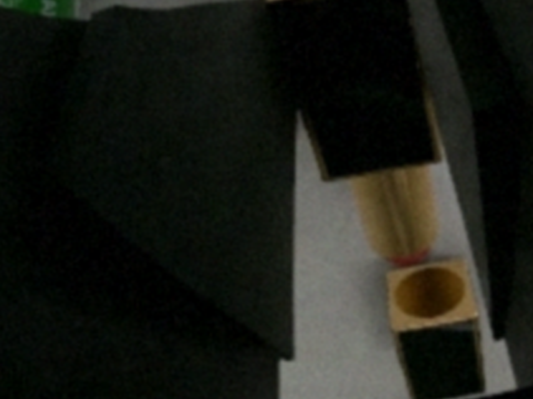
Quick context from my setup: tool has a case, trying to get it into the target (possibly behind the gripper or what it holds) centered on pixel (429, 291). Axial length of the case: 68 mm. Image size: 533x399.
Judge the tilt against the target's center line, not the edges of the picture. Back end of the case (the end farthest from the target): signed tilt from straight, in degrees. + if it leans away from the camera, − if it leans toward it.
-6°
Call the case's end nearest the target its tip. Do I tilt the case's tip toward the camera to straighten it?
Yes.
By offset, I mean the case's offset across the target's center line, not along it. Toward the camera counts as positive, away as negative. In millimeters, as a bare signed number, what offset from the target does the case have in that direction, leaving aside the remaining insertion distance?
6.4
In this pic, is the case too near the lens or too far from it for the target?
Too near
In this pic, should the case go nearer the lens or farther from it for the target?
Farther
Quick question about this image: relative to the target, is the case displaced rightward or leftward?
It's displaced leftward.
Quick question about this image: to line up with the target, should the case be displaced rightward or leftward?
It should be displaced rightward.
